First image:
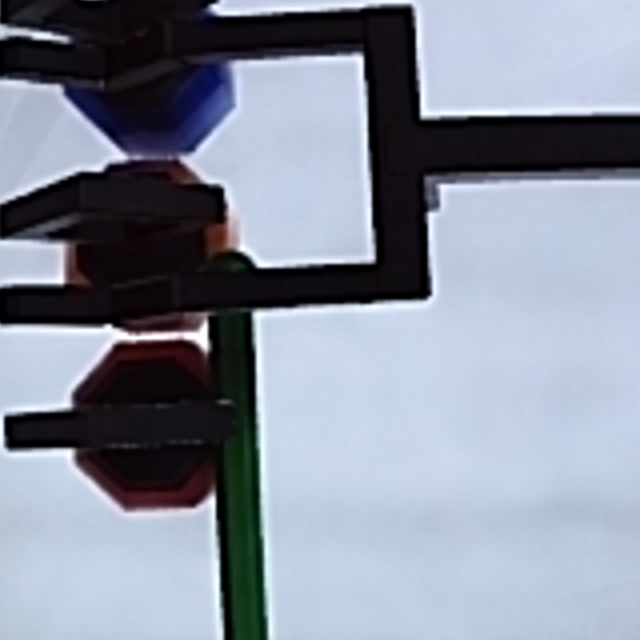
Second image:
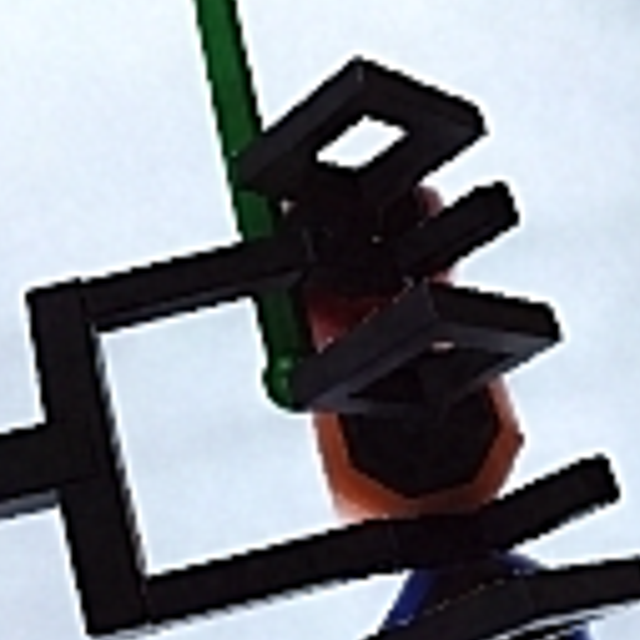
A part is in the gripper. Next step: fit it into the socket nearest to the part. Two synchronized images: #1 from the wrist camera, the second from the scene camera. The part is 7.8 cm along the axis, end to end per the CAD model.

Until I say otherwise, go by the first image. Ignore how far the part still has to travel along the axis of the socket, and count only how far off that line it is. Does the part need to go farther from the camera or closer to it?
Closer to the camera, by 9 mm.
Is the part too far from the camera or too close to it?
Too far from the camera, by 9 mm.
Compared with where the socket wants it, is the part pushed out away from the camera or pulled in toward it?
Pushed out
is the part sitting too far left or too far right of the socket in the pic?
too far right
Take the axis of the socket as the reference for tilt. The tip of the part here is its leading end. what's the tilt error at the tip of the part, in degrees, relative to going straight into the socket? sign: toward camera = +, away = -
+4°
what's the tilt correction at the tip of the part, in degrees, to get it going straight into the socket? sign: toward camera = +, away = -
-4°
